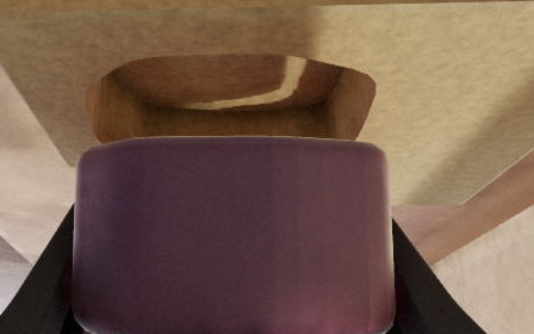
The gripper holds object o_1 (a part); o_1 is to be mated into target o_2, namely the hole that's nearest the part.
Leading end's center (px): (233, 156)
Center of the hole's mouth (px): (232, 131)
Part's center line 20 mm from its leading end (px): (234, 245)
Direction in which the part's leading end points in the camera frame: [0.00, -0.99, 0.13]
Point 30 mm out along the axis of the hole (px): (234, 255)
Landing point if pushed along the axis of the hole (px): (232, 124)
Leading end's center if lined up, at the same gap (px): (233, 162)
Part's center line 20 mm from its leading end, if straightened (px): (235, 242)
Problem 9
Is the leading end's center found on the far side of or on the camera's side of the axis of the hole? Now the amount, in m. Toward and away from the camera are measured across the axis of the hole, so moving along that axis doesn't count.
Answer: 0.004 m to the camera's side
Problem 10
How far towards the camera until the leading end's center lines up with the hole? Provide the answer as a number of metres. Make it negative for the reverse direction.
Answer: -0.004
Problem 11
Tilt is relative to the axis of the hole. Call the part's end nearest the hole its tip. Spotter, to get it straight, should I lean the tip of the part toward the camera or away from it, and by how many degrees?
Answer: Away from the camera, 16°
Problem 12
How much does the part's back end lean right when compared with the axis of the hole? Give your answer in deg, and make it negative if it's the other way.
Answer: -1
